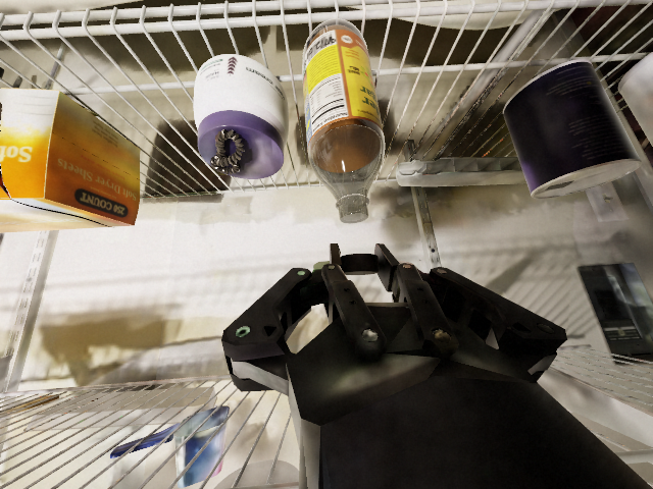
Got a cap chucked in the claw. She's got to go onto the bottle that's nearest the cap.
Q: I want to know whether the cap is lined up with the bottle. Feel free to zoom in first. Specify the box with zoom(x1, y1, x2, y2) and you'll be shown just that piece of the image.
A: zoom(300, 180, 410, 290)
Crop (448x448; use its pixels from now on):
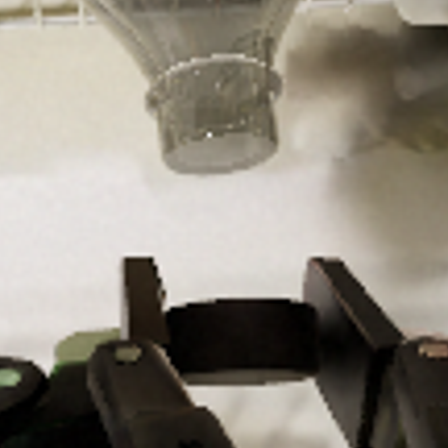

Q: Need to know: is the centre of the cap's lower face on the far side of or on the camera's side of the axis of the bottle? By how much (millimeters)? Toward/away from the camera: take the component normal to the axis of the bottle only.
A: Hard to tell from this view: probably between 11.0 mm to the camera's side and 1.0 mm to the camera's side. A closer look or another angle would help.

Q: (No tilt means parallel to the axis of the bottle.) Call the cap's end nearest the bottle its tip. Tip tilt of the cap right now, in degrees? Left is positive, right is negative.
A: -3°

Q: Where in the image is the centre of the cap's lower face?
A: [237, 312]

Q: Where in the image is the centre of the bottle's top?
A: [219, 157]

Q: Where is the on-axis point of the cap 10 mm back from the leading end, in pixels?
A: [240, 364]

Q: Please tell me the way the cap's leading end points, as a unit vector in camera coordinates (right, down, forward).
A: [-0.01, -0.97, 0.25]

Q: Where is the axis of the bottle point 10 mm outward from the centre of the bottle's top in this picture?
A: [224, 203]

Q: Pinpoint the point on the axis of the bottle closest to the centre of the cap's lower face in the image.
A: [237, 315]

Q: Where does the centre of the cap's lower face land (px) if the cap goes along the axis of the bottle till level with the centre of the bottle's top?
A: [219, 152]

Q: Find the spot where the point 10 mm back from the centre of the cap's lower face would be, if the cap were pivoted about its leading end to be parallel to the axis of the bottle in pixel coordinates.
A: [243, 364]
